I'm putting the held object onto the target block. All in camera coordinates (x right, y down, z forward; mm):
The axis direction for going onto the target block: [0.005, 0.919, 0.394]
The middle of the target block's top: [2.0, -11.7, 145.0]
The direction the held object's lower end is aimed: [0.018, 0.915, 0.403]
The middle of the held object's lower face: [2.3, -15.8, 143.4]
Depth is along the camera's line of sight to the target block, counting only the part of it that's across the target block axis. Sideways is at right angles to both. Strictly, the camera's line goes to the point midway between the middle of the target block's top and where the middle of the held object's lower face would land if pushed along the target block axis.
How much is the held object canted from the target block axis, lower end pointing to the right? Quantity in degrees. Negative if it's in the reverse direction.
1
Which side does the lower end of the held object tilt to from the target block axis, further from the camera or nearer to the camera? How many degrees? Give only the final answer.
1 degree further
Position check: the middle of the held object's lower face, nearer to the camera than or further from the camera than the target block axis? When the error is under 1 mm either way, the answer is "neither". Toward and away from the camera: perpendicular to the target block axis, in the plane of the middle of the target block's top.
neither
